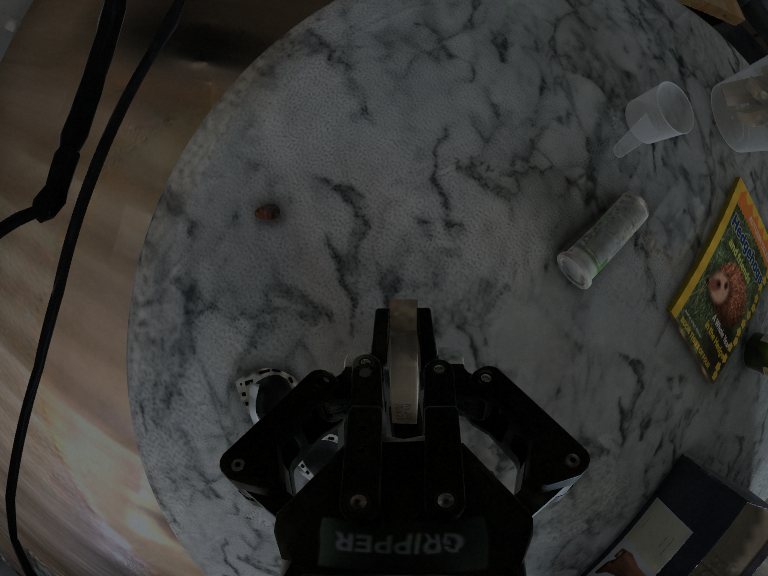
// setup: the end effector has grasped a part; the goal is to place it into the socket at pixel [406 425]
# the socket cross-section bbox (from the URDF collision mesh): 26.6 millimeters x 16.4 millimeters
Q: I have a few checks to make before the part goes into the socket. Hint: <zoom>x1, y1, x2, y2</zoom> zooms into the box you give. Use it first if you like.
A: <zoom>270, 310, 500, 540</zoom>
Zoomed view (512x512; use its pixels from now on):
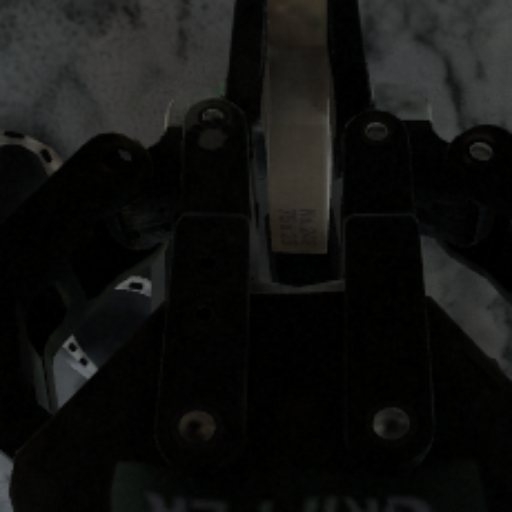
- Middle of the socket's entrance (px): (304, 256)
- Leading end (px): (302, 217)
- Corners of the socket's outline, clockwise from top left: (270, 221), (327, 214), (341, 292), (280, 300)
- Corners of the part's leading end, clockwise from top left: (279, 183), (330, 183), (326, 255), (271, 254)
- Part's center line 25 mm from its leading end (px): (297, 161)
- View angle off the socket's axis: 32°
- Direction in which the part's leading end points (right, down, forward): [0.09, 0.82, 0.56]
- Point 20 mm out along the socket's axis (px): (301, 215)
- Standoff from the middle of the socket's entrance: 4 mm
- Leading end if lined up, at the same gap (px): (304, 249)
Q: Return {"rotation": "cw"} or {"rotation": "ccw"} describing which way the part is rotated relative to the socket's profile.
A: {"rotation": "cw"}
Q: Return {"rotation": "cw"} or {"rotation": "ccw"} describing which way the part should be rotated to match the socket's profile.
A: {"rotation": "ccw"}
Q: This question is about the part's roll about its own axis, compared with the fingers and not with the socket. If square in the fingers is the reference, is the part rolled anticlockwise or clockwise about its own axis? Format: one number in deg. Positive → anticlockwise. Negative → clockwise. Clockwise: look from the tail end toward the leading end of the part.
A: -4
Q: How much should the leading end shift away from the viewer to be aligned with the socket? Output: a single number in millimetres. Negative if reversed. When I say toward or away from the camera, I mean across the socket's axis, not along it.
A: -11
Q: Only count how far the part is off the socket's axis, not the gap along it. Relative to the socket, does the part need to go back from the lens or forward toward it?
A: Forward toward the lens, 11 mm.
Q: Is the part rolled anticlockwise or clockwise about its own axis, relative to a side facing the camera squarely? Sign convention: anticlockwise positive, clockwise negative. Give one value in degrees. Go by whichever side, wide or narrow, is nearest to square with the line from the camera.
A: -7
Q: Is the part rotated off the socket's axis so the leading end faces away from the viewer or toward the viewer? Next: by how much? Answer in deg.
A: 1° toward
